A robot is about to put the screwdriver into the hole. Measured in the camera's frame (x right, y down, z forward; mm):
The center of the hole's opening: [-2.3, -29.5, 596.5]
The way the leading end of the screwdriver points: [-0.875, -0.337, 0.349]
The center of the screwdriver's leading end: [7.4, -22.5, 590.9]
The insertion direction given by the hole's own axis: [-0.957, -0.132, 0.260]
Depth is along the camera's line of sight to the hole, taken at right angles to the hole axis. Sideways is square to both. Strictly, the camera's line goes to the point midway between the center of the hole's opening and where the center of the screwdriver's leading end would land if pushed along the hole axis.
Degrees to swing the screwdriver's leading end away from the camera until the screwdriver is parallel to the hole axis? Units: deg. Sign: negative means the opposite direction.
-6
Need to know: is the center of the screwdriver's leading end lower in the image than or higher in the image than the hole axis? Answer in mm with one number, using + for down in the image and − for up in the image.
5.5
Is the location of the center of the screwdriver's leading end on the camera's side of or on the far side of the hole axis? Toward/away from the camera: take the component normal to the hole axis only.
Camera's side
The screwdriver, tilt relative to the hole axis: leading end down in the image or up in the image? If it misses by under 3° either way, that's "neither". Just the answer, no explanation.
Up
